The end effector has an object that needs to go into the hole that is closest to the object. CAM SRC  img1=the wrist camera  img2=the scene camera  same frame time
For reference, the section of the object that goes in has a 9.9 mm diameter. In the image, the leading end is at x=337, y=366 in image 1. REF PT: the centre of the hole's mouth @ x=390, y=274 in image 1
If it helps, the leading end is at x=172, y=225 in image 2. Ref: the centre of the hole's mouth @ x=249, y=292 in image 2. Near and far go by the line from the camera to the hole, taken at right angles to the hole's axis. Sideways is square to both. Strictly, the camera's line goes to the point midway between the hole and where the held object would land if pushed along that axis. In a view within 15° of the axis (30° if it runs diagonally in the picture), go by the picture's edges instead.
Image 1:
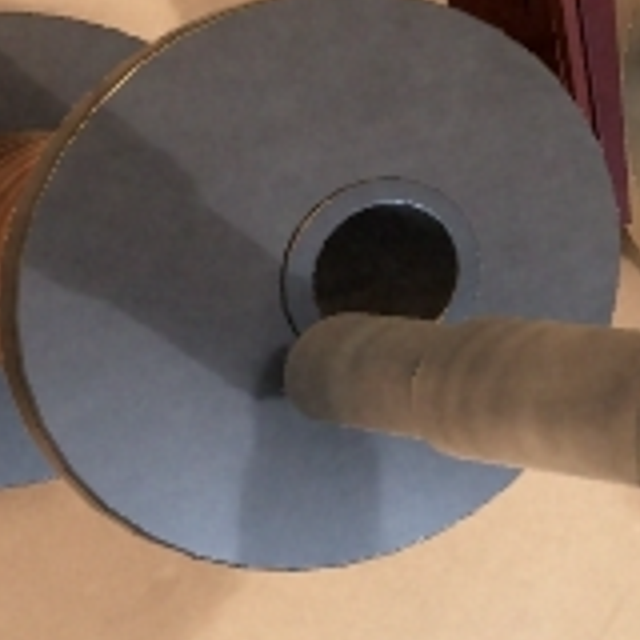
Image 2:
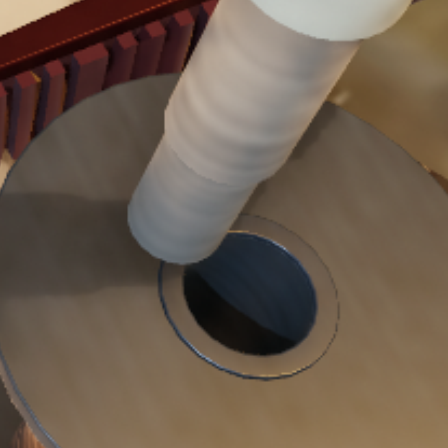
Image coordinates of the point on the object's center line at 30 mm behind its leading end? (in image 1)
x=574, y=397
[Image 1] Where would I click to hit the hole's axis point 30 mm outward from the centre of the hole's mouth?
x=619, y=290
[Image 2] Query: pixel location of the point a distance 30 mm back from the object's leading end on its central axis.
x=263, y=66
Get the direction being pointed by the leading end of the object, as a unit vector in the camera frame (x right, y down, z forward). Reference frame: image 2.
[-0.08, 0.55, 0.83]
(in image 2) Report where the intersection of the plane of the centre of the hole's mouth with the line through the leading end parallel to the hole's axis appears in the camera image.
x=164, y=238
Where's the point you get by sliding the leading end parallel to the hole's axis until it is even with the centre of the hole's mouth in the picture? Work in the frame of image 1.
x=316, y=364
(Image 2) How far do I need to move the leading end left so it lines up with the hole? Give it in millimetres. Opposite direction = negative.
-10.1
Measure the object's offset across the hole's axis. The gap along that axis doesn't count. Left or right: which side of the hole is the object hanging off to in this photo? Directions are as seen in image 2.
left
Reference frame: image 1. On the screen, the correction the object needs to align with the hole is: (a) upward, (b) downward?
(a) upward
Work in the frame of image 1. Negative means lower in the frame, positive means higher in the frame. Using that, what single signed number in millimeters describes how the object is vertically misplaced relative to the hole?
-9.0 mm
